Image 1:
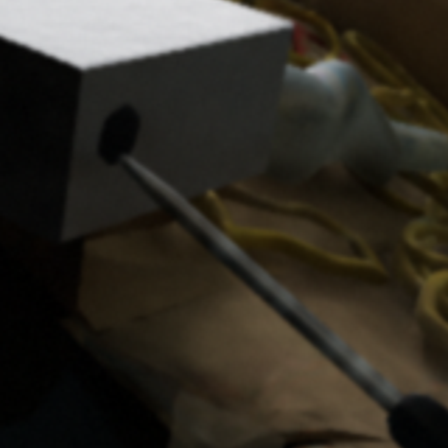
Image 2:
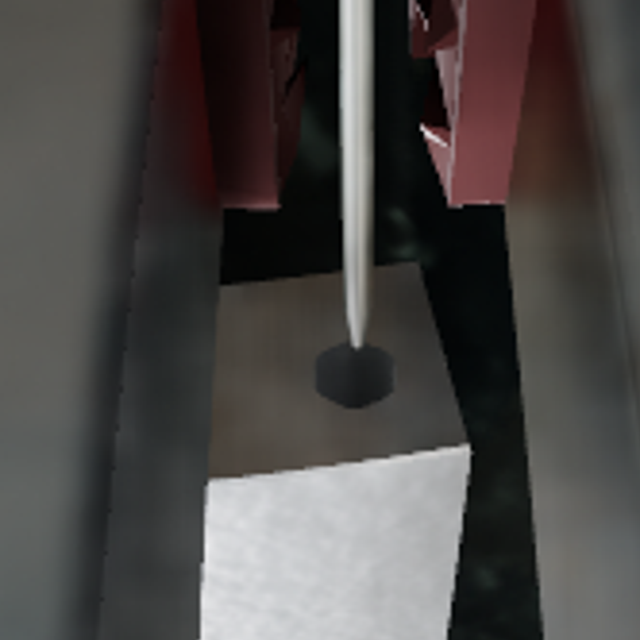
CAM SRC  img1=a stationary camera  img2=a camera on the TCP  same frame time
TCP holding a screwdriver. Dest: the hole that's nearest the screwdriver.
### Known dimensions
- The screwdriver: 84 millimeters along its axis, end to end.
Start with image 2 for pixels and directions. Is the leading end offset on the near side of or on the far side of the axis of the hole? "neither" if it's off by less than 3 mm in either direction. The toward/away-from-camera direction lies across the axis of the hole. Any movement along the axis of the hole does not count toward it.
neither
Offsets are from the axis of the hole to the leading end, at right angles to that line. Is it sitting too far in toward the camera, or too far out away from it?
Too far out away from it
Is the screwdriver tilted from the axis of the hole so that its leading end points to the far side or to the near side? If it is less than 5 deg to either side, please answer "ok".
Near side
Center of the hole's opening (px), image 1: (119, 135)
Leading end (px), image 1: (121, 157)
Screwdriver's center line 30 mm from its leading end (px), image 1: (381, 390)
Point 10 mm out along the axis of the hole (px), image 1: (211, 173)
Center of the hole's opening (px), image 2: (354, 374)
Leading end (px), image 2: (358, 344)
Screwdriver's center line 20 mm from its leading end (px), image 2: (355, 74)
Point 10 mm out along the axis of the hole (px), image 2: (355, 281)
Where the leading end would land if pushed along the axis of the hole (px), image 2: (358, 352)
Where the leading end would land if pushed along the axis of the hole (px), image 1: (112, 154)
